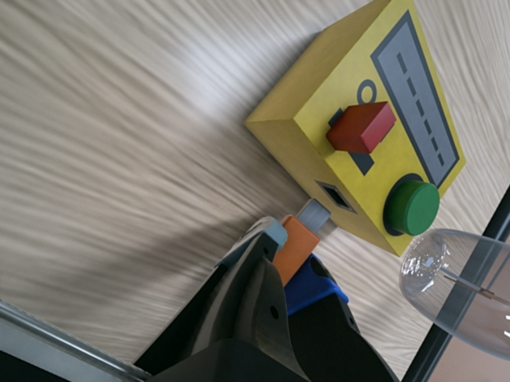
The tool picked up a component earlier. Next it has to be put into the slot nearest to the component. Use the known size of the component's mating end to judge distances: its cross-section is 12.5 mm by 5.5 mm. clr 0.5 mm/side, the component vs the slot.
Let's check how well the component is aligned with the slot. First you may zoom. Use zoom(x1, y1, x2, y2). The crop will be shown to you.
zoom(240, 150, 370, 280)
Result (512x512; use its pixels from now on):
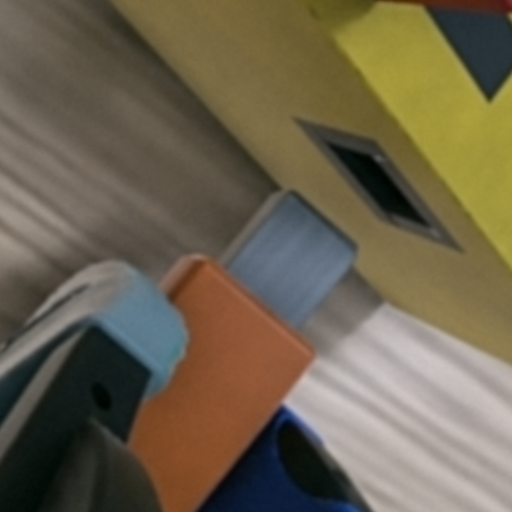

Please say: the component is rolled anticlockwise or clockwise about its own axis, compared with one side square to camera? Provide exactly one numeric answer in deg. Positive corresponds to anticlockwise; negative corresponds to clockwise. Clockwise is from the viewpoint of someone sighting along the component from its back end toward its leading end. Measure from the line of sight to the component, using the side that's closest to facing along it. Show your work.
Across its leading end, its midline runs from (285,185) to (357,247)
Square to the camera, that would run from (282,187) to (361,247)
So it's rolled about 17° clockwise
So: -17

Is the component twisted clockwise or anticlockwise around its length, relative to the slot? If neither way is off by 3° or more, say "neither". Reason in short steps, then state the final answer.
Across its leading end, its midline runs from (285,185) to (357,247)
Matched to the slot, that would run from (296,188) to (344,243)
So it's rolled about 27° anticlockwise
So: anticlockwise

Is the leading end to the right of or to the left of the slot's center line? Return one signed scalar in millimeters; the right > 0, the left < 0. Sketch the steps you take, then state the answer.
Leading end at (321,216), slot at (377,184)
Gap along the axis ≈ 7.0 mm
Pushed straight in, it lands at (353,175)
Its miss has a component of 25.4 px to the left
Scale that way ≈ 8.04 px/mm
Offset = 25.4 / 8.04 = 3.2 mm
So: -3.2

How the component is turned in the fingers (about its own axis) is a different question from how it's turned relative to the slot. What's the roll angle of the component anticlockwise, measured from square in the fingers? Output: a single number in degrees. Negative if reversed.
14

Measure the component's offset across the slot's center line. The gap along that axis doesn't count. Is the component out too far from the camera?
Yes

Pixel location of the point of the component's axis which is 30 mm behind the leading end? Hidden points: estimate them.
(174,395)

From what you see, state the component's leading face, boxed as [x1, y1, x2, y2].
[278, 185, 365, 248]

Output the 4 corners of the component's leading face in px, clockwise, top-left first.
(278,185), (292,185), (365,248), (348,246)

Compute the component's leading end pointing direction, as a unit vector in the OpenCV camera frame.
[0.65, -0.76, 0.09]

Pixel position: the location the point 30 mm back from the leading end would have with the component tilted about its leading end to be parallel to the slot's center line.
(180,400)

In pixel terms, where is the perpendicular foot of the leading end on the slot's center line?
(345,227)
